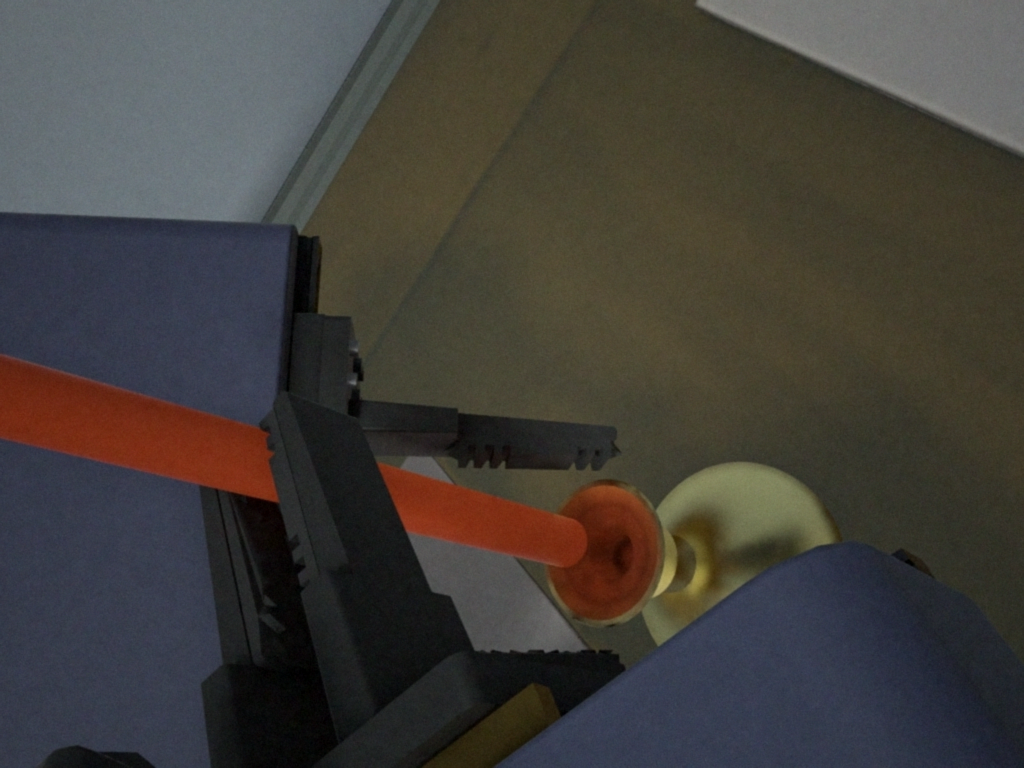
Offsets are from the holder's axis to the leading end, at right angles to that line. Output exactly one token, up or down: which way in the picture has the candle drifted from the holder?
up
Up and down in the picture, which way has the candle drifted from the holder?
Up
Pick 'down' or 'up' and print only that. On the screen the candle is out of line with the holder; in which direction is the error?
up
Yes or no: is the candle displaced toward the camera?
No
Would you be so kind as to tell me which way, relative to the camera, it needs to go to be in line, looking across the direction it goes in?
Toward the camera
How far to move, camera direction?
4.8 mm toward the camera.
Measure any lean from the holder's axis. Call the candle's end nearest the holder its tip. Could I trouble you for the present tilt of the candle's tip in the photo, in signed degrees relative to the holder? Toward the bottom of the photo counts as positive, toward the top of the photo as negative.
+2.7°
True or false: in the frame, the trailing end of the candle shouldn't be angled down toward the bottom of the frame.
False
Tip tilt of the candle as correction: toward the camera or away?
As correction, the tip should be tilted 2.2° toward the camera.
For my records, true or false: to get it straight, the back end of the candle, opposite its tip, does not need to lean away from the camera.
False
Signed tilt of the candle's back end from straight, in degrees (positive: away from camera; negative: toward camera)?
-2.2°
